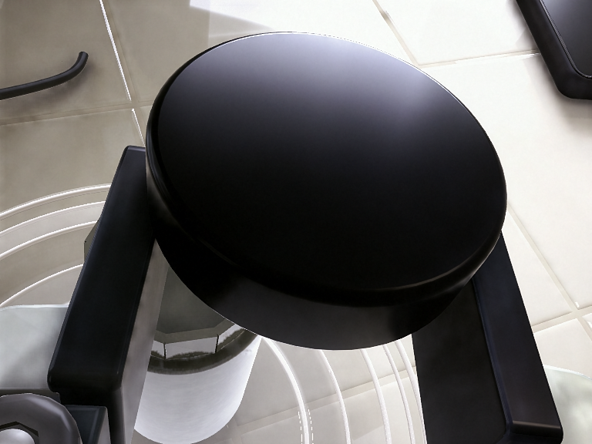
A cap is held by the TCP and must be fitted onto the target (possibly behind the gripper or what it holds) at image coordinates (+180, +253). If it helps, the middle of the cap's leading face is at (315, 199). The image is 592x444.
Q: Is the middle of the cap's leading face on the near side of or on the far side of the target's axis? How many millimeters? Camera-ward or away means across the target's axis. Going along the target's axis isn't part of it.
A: near side, 12 mm

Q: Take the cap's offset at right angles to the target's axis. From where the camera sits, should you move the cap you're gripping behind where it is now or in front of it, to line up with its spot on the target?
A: Behind

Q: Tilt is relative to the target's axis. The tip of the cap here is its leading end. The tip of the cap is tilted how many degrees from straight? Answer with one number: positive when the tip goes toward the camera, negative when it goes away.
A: +5°

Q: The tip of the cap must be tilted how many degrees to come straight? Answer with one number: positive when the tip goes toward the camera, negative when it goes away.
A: -5°

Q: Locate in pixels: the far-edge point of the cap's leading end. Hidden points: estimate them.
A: (320, 96)

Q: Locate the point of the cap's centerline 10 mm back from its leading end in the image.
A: (332, 149)

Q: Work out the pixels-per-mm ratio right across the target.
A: 4.8

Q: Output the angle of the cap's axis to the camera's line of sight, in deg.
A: 42°

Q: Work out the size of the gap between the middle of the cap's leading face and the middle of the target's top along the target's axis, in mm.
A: 42 mm

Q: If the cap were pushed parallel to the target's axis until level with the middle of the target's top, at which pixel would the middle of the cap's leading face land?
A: (272, 318)

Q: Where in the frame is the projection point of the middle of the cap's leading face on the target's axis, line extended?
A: (181, 113)

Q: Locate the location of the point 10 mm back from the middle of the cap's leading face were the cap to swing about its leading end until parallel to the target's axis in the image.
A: (331, 154)

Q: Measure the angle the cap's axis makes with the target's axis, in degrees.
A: 5°
